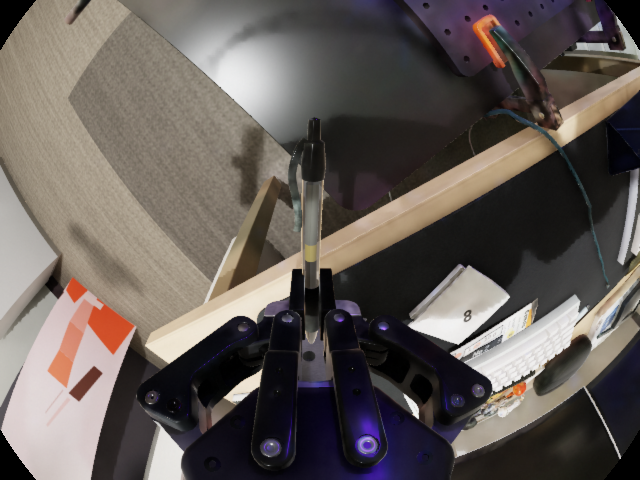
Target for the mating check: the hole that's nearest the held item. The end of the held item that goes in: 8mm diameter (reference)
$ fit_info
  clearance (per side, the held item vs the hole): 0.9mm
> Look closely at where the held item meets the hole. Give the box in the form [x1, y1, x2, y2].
[260, 280, 360, 380]
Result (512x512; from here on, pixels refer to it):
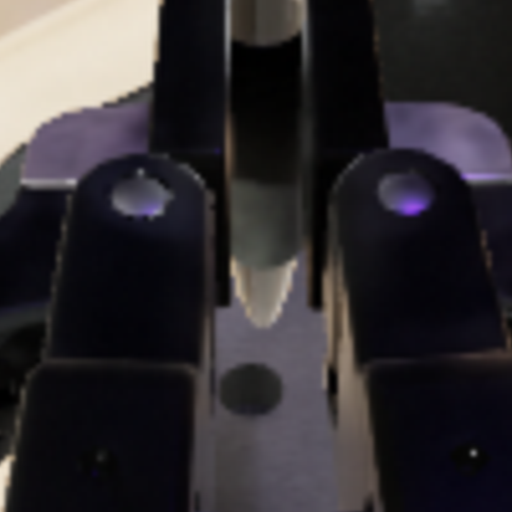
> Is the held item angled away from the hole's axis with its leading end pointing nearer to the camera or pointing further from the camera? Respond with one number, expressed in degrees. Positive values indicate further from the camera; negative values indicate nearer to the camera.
0
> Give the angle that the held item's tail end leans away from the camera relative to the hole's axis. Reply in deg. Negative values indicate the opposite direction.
0
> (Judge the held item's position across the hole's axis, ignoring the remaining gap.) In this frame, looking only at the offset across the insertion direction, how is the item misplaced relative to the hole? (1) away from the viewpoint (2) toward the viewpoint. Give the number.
1
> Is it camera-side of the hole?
No.
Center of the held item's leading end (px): (262, 316)
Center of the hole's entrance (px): (250, 389)
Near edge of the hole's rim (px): (251, 417)
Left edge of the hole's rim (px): (217, 390)
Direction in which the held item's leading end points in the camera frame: [-0.03, 0.86, 0.51]
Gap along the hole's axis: 0.0160 m
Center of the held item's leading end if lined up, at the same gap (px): (248, 327)
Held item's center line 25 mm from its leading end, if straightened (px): (259, 199)
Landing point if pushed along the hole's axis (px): (263, 378)
